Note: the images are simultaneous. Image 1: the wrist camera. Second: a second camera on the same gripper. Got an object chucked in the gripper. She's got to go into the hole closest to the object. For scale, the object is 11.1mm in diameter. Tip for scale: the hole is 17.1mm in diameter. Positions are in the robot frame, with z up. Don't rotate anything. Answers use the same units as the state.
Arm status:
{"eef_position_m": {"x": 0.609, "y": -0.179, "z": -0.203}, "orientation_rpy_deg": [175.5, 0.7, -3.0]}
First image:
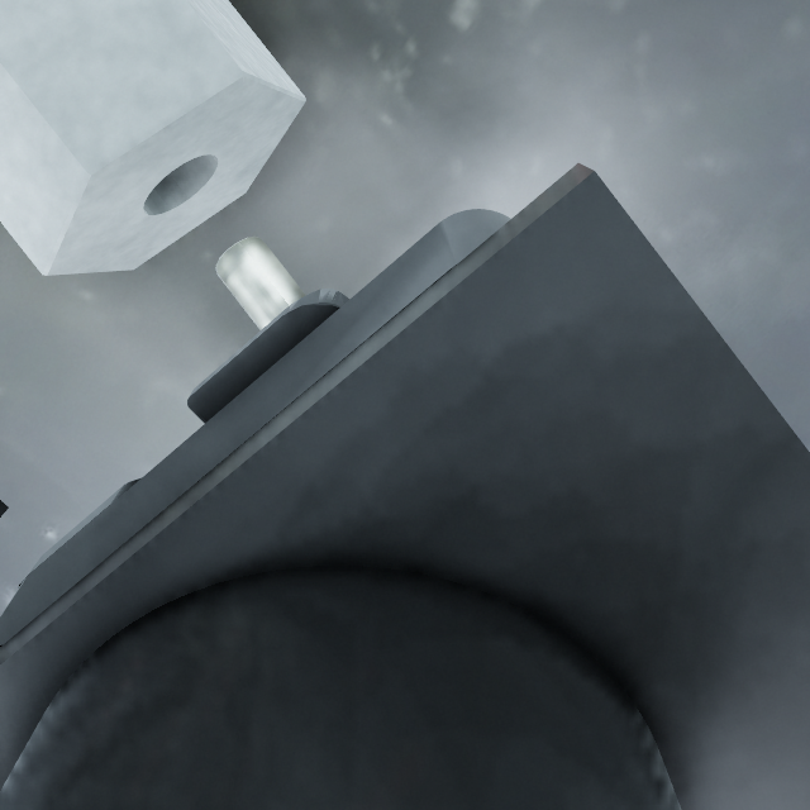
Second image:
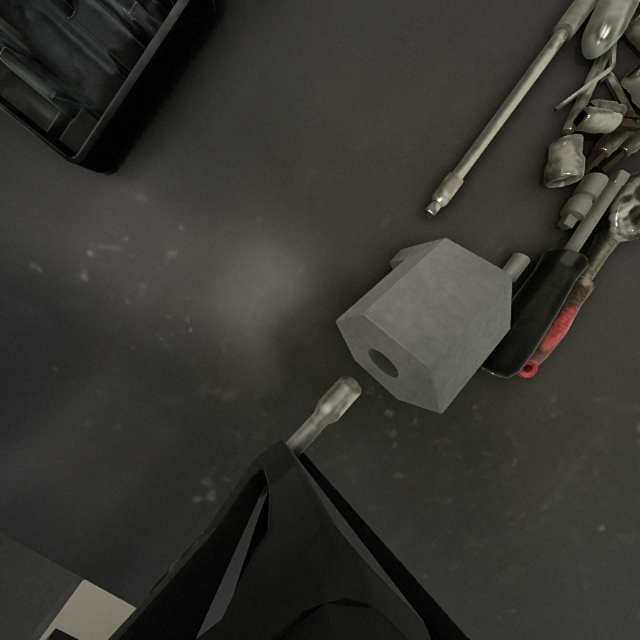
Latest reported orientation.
[175.5, 0.7, -3.0]
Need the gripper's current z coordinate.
-0.203 m
